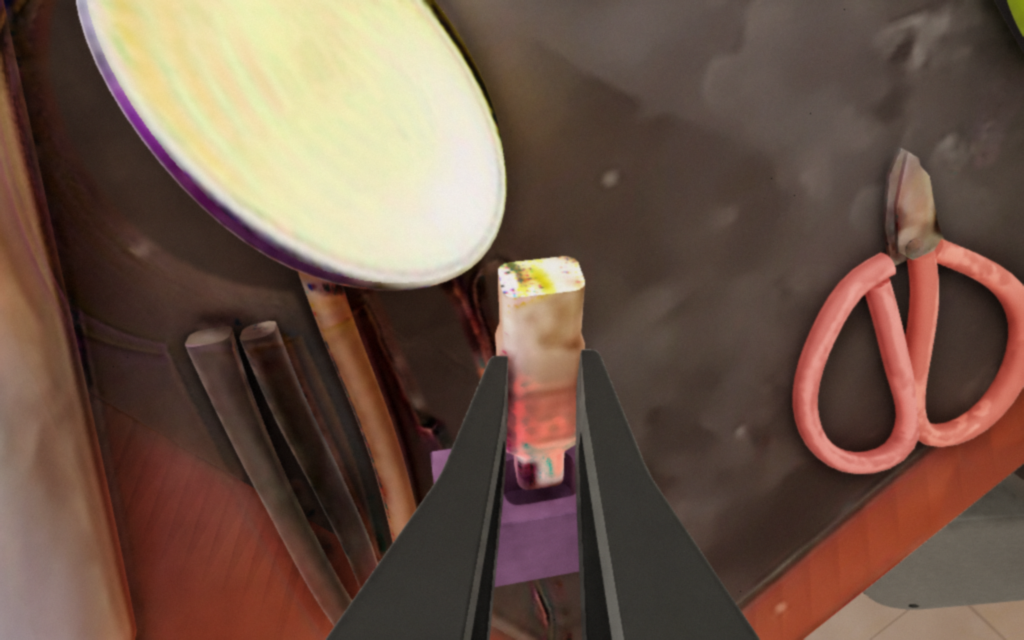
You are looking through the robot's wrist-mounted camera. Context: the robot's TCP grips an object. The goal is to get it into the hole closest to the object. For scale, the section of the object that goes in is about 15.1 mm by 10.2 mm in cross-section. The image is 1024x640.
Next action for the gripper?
It's lined up and straight, so guide it straight in.
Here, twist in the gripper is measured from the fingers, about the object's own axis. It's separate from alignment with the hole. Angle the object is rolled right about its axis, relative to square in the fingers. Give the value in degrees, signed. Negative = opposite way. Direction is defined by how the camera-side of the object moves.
11.1
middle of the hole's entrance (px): (539, 477)
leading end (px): (538, 470)
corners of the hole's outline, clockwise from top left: (497, 461), (569, 450), (583, 494), (507, 507)
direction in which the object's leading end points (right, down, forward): [0.03, 0.75, 0.66]
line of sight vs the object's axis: 36.5°
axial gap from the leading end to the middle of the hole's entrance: 3 mm
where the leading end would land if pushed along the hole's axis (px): (538, 478)
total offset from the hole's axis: 0 mm
